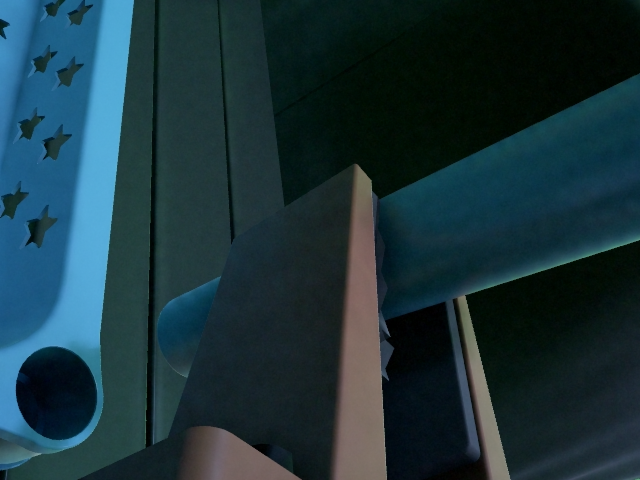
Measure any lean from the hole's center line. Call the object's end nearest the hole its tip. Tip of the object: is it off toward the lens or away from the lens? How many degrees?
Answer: Away from the lens, 7°

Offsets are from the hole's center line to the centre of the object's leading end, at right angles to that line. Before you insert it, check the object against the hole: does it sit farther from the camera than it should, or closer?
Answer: Farther

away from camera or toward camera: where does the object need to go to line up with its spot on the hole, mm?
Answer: toward camera, 12.7 mm
